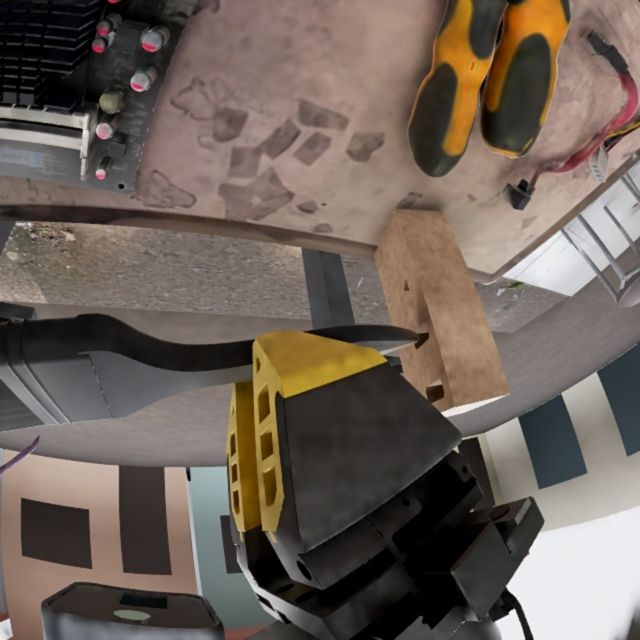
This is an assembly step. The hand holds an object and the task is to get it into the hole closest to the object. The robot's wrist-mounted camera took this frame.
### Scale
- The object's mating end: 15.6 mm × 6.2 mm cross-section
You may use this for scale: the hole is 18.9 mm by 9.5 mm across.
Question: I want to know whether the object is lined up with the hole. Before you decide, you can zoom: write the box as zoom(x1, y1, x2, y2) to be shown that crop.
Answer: zoom(340, 270, 450, 380)
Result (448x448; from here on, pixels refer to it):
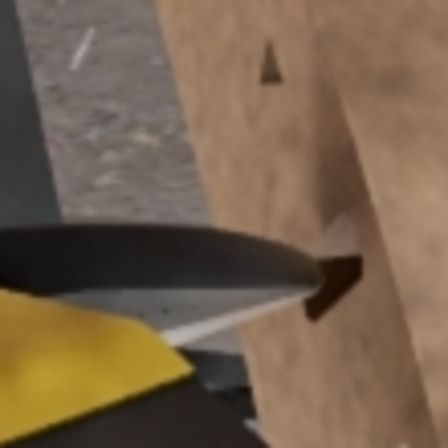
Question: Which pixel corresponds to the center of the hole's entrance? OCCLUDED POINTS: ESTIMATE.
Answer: [327, 269]
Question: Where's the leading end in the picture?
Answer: [313, 272]
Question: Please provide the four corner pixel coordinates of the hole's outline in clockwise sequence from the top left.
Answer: [347, 206], [366, 275], [309, 328], [293, 265]
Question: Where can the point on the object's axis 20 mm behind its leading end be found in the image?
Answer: [209, 289]
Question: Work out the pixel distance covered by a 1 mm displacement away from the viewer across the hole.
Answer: 3.4
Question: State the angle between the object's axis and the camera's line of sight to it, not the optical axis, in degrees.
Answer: 40.0
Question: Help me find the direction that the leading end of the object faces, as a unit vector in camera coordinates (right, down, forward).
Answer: [0.83, -0.07, 0.55]
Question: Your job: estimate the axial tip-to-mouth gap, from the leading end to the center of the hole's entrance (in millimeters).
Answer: 2.3
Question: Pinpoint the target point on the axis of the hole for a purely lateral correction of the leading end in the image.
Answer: [312, 271]
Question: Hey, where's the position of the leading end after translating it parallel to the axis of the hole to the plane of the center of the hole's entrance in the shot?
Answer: [328, 271]
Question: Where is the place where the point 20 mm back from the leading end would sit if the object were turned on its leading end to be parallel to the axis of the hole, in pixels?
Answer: [173, 286]
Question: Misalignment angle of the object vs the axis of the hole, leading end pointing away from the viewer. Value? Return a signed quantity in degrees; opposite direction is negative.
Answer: 23.2
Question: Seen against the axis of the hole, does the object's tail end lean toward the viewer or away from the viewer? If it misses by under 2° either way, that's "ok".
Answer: toward
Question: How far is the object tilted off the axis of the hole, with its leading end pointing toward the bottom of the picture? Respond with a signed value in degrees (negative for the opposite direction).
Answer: -2.1
